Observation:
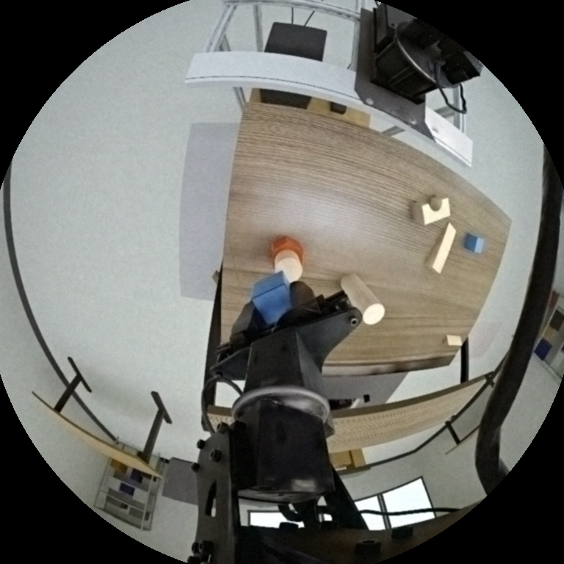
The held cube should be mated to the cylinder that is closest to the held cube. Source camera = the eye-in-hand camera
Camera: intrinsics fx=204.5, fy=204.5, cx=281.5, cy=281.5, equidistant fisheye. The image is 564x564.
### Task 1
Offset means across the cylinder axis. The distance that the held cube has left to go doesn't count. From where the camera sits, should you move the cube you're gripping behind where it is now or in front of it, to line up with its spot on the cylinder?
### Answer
In front
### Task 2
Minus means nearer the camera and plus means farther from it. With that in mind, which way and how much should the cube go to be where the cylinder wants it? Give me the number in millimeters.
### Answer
-3.1 mm
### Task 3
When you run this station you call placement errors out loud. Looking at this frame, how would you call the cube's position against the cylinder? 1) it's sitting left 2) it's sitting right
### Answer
1
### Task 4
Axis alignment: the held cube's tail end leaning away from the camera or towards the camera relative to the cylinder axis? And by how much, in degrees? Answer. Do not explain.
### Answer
0.8° towards
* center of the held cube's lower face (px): (274, 289)
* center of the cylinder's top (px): (288, 270)
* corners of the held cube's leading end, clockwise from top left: (253, 284), (282, 269), (296, 294), (267, 307)
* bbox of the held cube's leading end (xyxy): [253, 269, 296, 307]
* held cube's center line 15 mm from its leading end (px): (275, 297)
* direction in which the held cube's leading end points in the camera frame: [-0.05, -0.40, 0.92]
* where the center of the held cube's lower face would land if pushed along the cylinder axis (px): (274, 275)
